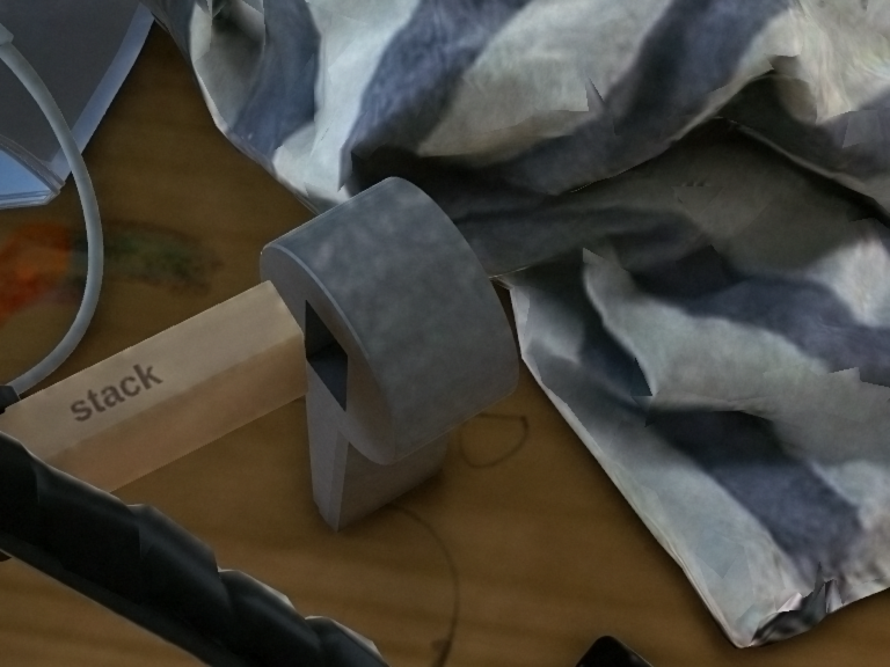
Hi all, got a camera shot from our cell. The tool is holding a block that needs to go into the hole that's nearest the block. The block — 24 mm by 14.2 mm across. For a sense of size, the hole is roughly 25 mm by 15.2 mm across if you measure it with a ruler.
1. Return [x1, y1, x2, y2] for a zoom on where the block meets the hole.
[0, 80, 540, 620]
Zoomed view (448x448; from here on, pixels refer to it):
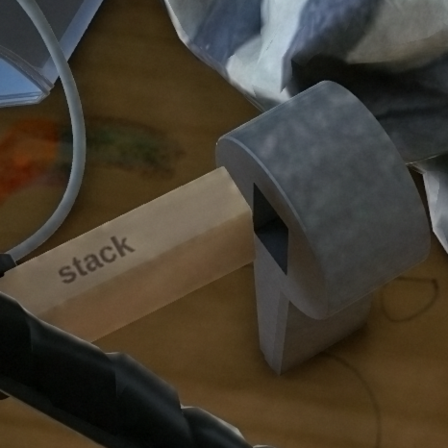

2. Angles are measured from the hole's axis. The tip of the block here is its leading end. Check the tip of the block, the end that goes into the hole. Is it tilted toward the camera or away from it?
Toward the camera

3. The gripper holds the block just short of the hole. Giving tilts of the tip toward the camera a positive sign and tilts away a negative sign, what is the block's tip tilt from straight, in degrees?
+4°
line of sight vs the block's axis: 79°
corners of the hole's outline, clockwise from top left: [253, 181], [288, 228], [286, 276], [253, 230]
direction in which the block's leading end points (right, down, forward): [0.87, -0.44, 0.24]
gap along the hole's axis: 6.9 mm

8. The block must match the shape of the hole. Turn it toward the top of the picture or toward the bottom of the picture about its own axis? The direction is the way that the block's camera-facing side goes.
down

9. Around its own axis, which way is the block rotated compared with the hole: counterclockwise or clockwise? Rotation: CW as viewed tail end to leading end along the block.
counterclockwise
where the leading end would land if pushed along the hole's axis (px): [265, 198]

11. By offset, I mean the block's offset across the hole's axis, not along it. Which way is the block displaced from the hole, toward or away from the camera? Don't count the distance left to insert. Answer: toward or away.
toward

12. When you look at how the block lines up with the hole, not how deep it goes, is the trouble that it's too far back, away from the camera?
No
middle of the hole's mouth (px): [270, 229]

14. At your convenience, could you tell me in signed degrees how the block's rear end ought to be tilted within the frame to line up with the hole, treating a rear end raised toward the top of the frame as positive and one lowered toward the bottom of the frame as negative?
-3°

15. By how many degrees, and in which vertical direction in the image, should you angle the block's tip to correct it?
3° up
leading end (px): [241, 212]
